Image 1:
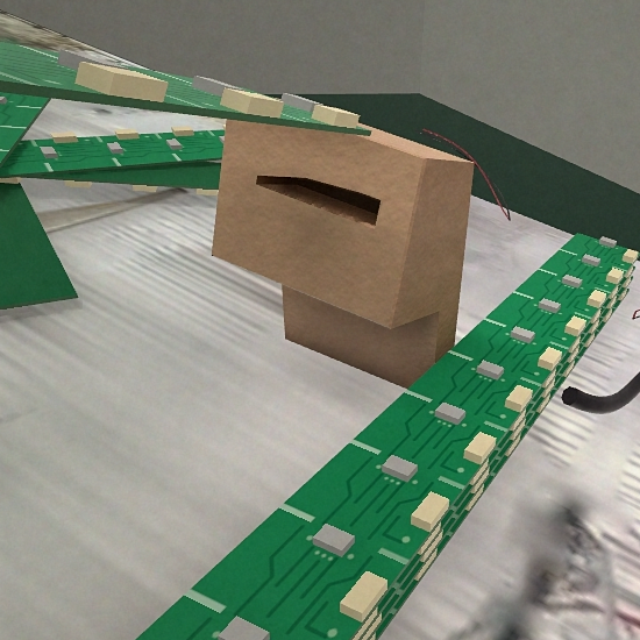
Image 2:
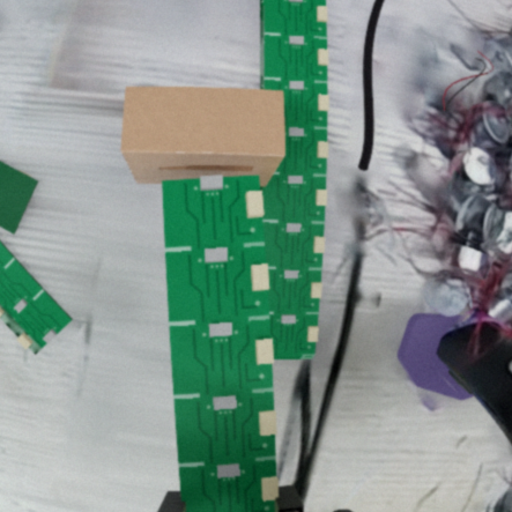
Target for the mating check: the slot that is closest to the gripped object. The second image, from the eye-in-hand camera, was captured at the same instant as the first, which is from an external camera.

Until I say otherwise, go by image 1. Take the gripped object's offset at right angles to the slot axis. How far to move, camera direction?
5.5 mm away from the camera.
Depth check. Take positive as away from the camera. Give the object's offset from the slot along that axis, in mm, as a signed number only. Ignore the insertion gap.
-5.5
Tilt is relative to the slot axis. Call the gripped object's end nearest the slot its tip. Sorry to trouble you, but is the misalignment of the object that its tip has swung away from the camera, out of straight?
Yes
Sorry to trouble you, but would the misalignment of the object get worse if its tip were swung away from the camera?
Yes
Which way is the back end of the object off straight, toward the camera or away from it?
Toward the camera, by 5°.
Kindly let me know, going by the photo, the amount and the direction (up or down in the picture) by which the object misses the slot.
Up, 18.2 mm
